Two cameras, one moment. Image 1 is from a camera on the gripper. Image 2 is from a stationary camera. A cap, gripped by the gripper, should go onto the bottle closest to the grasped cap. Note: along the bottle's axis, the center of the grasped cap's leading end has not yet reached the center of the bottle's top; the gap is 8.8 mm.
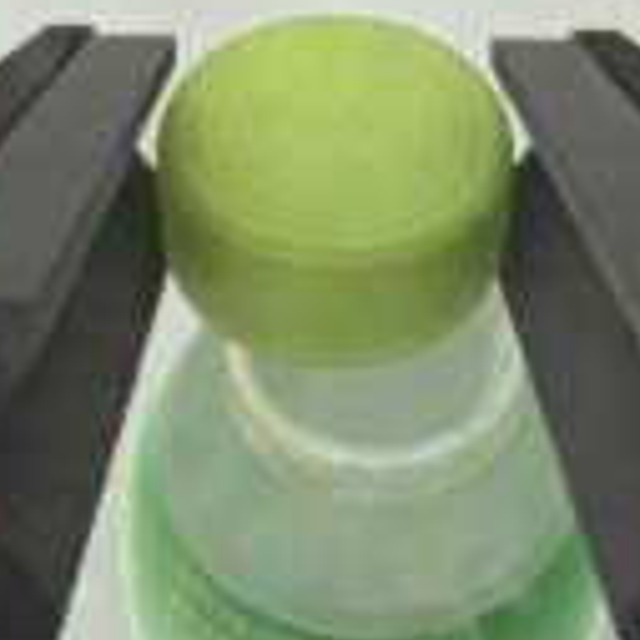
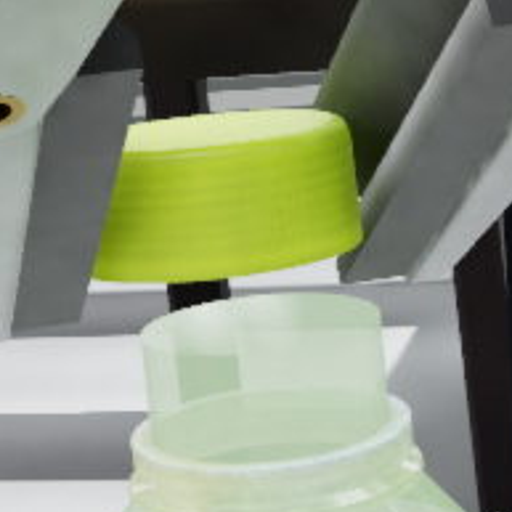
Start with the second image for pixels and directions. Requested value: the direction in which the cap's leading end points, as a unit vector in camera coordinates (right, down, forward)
[0.11, 0.99, 0.13]

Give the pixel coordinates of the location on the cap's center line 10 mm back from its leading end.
[206, 156]

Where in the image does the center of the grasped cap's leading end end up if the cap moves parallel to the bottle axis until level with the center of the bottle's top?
[225, 333]

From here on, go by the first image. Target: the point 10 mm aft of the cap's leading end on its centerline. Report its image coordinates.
[334, 149]

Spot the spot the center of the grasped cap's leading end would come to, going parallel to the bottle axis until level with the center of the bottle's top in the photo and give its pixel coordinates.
[334, 285]

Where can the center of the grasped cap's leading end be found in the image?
[334, 227]

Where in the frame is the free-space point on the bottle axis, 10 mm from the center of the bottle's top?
[380, 201]

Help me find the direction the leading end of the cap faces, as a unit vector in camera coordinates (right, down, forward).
[0.00, 0.68, 0.73]

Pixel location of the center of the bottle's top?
[378, 268]

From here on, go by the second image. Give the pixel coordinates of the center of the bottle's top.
[259, 322]

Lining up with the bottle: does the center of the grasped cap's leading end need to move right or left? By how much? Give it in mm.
Right, 4 mm

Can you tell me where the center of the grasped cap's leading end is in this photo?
[217, 251]

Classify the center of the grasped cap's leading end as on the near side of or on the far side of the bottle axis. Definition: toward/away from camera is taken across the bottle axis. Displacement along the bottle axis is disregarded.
Near side

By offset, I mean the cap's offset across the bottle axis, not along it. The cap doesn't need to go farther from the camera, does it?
Yes, it does.

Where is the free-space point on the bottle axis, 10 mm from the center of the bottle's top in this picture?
[250, 231]
